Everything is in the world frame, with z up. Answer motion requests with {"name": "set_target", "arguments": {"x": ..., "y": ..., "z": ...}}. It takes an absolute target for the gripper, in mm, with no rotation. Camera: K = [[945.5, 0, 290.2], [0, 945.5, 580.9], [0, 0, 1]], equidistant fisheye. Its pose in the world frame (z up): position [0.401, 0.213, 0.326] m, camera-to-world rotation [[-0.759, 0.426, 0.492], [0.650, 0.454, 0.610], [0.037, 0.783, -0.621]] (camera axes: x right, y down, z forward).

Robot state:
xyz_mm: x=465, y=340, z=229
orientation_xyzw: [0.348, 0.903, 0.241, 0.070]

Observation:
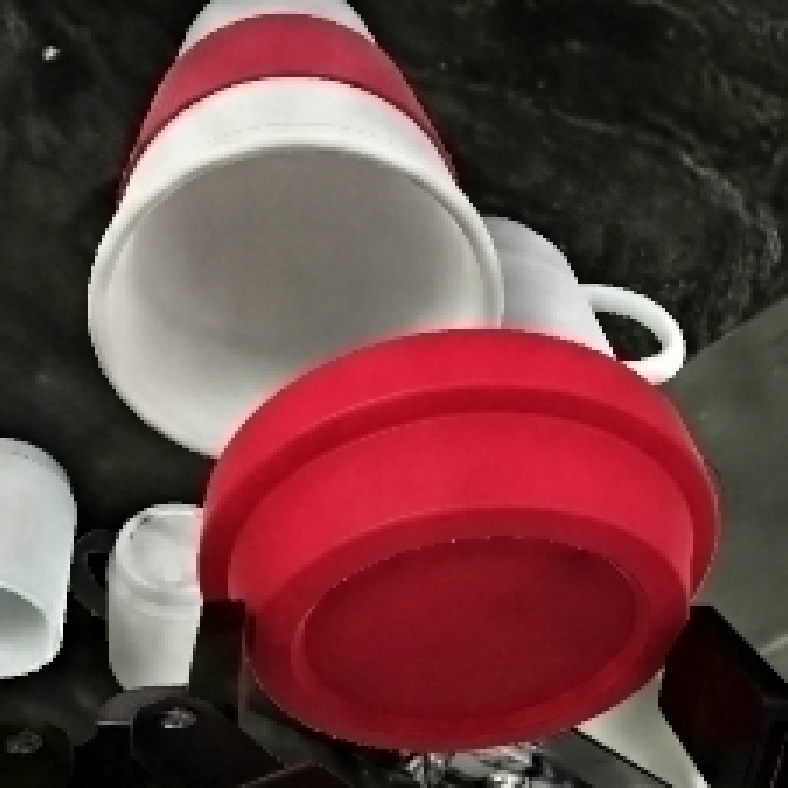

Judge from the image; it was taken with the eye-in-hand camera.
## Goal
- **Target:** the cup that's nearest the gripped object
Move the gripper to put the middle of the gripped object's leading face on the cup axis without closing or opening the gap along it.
{"name": "set_target", "arguments": {"x": 479, "y": 313, "z": 229}}

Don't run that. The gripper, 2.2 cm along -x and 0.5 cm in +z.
{"name": "set_target", "arguments": {"x": 443, "y": 340, "z": 234}}
